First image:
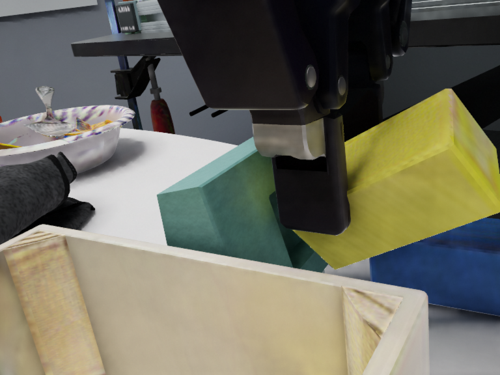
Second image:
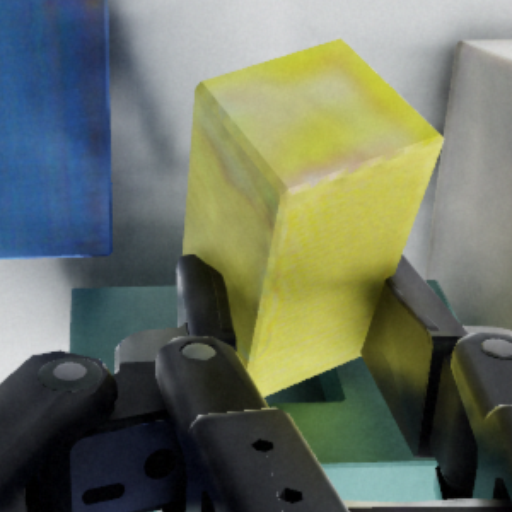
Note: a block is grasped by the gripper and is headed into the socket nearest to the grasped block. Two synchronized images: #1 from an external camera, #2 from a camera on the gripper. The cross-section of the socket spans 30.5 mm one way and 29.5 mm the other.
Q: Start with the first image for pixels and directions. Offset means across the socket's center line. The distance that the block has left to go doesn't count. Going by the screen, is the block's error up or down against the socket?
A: The error is down on the screen.
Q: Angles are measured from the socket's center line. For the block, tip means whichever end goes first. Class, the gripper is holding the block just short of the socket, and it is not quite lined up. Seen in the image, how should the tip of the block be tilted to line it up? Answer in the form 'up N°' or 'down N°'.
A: up 14°
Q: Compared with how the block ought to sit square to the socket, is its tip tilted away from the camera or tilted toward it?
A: Away from the camera
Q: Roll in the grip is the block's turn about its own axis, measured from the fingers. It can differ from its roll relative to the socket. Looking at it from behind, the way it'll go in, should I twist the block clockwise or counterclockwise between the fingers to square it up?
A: clockwise
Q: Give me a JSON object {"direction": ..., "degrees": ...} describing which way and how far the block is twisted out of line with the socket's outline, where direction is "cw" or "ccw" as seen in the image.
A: {"direction": "ccw", "degrees": 23}
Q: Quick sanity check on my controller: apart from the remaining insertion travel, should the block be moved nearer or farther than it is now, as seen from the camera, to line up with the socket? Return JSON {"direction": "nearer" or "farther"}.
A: {"direction": "farther"}
